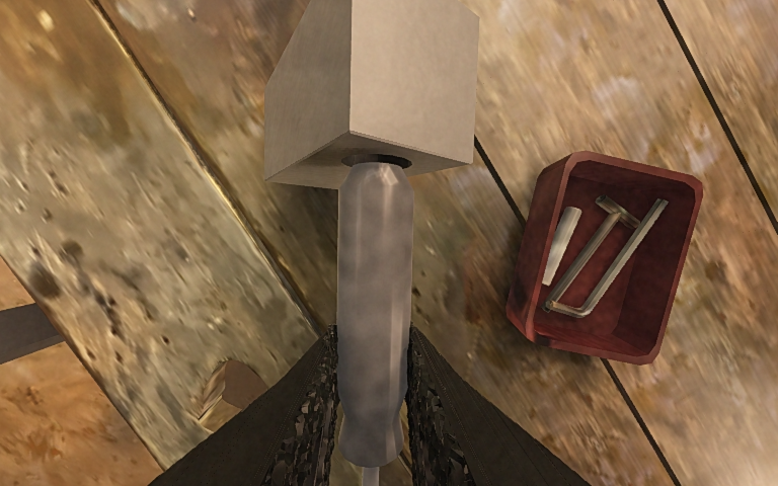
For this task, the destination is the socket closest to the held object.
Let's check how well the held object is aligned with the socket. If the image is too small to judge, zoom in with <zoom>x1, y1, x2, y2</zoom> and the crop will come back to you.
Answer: <zoom>200, 100, 540, 440</zoom>
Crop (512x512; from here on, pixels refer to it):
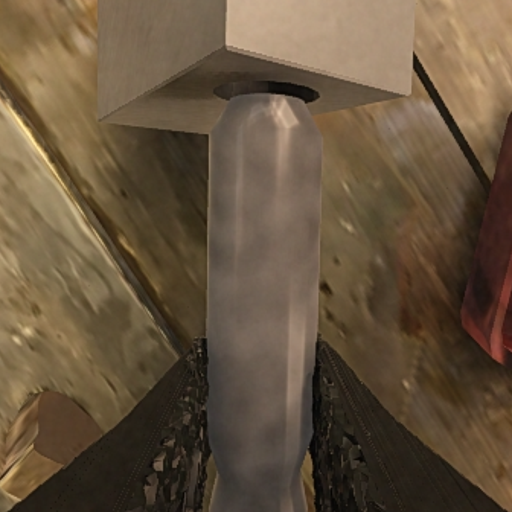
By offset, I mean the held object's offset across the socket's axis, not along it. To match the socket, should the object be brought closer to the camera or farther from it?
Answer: Farther
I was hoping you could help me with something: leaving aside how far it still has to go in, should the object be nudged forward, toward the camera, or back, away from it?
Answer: back
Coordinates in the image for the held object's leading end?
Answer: (267, 98)
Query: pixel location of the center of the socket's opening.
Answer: (266, 95)
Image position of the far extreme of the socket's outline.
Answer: (266, 106)
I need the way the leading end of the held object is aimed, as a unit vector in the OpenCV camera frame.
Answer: [0.02, -1.00, -0.06]
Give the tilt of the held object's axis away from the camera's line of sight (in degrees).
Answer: 77 deg
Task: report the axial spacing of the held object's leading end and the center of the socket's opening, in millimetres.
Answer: 3.0 mm
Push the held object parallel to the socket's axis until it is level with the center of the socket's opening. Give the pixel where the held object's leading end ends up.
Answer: (267, 83)
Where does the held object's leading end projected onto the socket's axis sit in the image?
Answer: (266, 108)
